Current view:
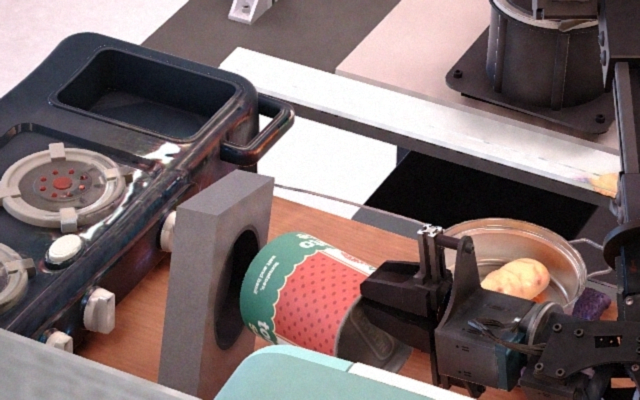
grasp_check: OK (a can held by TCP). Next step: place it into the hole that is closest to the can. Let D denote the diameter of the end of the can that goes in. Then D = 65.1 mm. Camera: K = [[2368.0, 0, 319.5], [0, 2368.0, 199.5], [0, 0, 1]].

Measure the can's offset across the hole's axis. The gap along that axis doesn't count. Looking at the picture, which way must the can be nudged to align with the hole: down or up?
Down
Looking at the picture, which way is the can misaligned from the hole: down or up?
Up
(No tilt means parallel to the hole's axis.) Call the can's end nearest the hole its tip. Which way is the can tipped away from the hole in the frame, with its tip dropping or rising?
rising
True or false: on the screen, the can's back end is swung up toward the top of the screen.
False
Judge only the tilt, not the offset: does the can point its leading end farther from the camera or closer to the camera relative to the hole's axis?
Farther
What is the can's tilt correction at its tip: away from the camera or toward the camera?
The tip needs 26° toward the camera.
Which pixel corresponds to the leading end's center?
(281, 284)
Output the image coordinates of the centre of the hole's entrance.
(237, 287)
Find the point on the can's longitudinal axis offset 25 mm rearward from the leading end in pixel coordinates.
(311, 299)
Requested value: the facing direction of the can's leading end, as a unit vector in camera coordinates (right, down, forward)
[-0.67, -0.32, 0.67]
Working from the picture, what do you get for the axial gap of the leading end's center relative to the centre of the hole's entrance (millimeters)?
26.1
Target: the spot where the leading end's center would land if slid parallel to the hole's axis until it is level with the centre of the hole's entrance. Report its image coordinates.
(239, 275)
